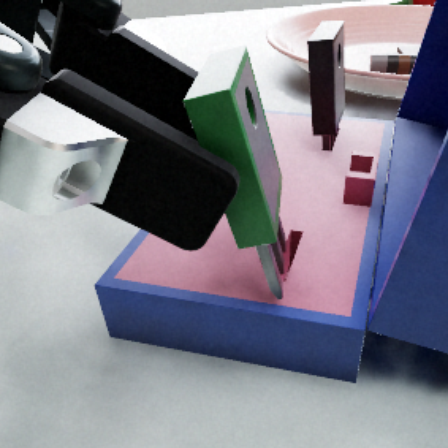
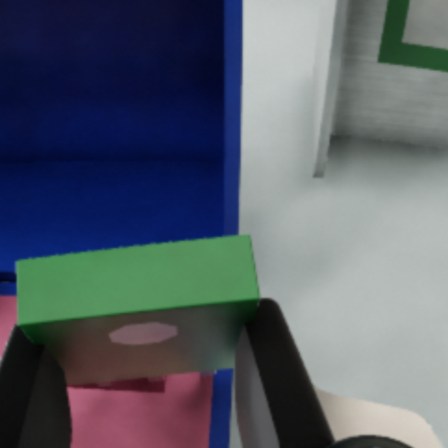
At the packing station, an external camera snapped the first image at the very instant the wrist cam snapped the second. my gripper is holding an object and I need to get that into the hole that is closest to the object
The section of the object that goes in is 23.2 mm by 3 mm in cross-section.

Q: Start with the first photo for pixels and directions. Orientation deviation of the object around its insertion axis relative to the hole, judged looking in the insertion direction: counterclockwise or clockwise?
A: counterclockwise
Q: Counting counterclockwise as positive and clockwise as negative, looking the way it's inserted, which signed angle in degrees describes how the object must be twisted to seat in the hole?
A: -10°
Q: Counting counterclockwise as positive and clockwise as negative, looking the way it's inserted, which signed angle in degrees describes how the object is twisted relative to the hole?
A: 10°
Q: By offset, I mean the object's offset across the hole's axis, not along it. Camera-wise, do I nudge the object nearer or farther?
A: farther
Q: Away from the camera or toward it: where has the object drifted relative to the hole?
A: Toward it
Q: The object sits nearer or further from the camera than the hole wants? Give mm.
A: Nearer, 11 mm.
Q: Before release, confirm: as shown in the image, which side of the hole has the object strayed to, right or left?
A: Left
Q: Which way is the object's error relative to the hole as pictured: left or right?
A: Left
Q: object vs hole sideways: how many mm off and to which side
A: 2 mm, left
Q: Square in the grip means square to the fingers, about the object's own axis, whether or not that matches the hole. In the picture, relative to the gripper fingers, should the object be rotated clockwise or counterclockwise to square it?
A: It should be rotated clockwise.
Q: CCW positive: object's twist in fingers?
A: +2°
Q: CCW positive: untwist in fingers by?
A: -2°
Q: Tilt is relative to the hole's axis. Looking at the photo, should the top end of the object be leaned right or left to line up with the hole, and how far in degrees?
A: Right, 15°
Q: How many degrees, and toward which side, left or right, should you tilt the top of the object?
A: 15 degrees, right
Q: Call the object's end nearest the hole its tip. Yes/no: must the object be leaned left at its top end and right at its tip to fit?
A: no
